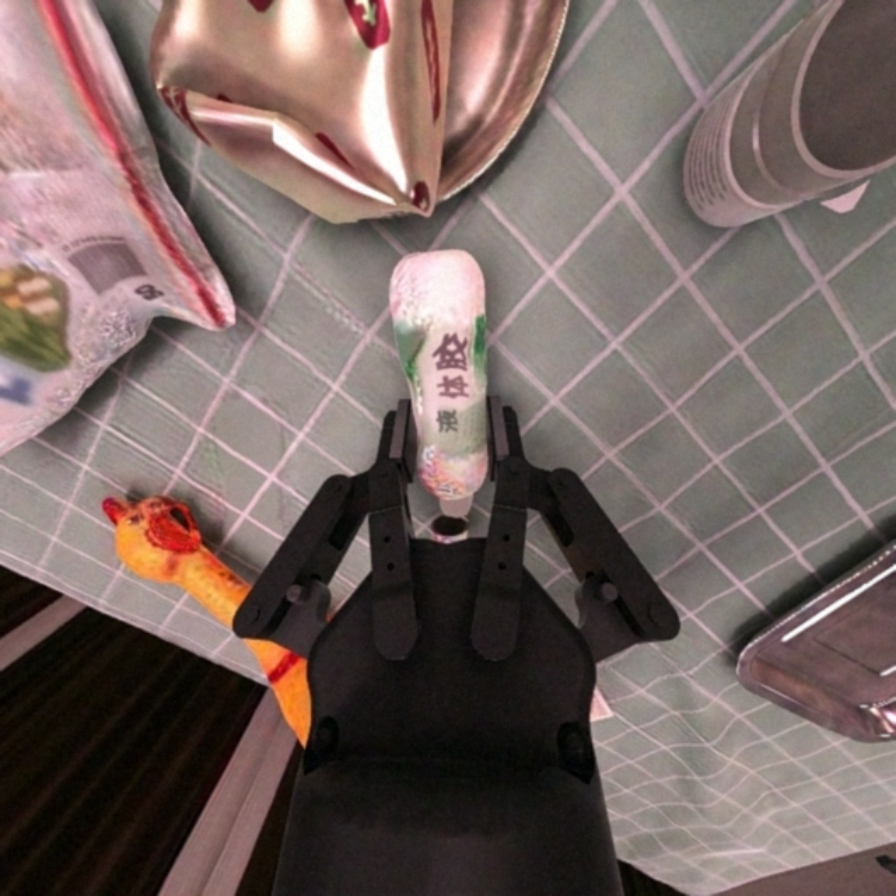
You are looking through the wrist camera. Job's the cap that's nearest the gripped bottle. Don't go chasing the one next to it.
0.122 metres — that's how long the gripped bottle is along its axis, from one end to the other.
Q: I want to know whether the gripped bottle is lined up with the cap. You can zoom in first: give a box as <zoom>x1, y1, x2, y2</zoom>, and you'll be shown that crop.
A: <zoom>370, 380, 560, 570</zoom>
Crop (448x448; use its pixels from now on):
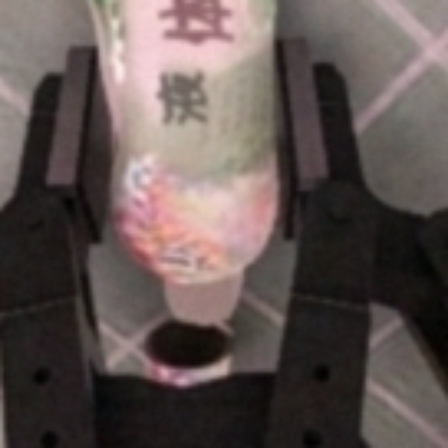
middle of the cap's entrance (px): [188, 342]
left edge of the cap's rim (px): [150, 343]
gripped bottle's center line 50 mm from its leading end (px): [187, 105]
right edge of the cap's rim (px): [227, 341]
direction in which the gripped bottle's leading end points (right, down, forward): [0.09, 0.89, 0.45]
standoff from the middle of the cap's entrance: 14 mm
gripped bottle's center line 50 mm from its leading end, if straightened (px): [202, 99]
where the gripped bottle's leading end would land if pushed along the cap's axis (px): [206, 348]

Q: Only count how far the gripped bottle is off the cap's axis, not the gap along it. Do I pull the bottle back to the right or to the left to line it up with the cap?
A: left

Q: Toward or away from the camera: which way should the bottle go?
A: Away from the camera

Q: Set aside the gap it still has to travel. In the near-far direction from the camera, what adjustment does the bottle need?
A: Move it farther from the camera.

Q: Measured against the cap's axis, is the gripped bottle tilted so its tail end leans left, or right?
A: left

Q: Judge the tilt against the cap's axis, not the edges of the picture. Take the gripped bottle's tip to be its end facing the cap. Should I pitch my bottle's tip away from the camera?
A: No.
